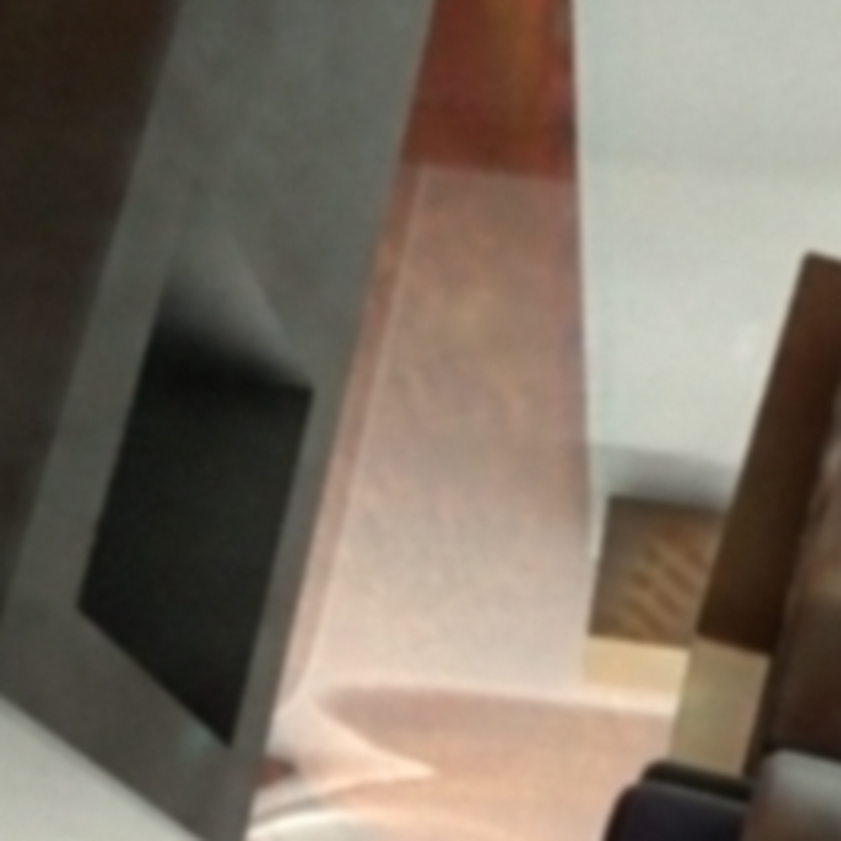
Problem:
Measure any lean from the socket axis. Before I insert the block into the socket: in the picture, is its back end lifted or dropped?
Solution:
Dropped
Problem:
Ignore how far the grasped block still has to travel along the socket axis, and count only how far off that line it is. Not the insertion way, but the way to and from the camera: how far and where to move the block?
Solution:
1.7 mm closer to the camera
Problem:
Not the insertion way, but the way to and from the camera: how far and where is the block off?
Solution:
1.7 mm too far from the camera
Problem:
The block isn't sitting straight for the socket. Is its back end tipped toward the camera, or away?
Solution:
Away
